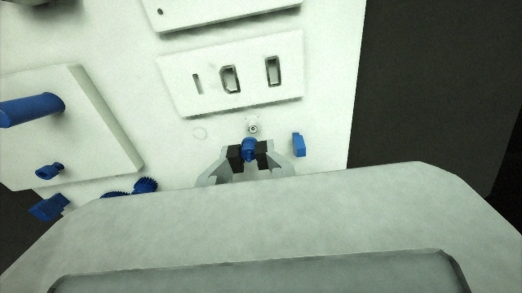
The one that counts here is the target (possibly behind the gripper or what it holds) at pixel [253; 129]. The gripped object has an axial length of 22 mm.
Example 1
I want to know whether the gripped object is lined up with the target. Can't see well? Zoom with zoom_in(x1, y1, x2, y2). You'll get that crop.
zoom_in(200, 90, 300, 190)
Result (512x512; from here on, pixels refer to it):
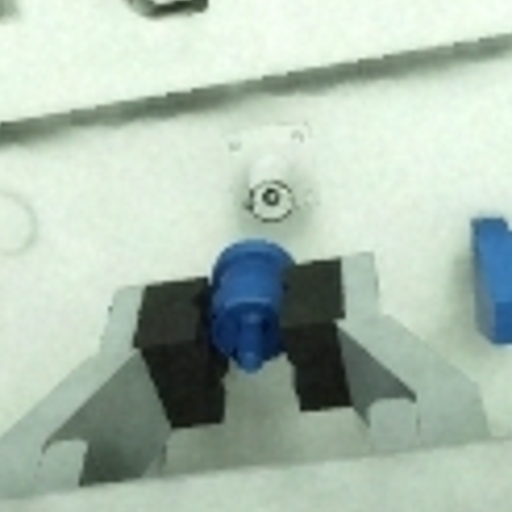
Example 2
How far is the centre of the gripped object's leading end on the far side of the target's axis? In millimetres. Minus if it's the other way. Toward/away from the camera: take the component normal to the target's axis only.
6.1
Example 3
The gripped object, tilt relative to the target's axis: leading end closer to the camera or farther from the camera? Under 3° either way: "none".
closer
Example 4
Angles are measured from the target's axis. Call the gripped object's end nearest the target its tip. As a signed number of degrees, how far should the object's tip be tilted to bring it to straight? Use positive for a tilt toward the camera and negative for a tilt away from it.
-8°
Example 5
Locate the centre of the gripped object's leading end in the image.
(255, 273)
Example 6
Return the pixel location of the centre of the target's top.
(271, 202)
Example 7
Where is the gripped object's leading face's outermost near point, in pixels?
(256, 237)
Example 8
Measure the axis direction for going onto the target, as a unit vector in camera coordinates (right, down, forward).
[-0.03, -0.50, 0.87]
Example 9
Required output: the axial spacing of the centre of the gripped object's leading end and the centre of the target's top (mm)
15.8 mm
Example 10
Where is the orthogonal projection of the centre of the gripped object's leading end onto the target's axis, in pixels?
(270, 241)
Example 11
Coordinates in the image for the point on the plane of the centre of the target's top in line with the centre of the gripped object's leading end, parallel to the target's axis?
(258, 232)
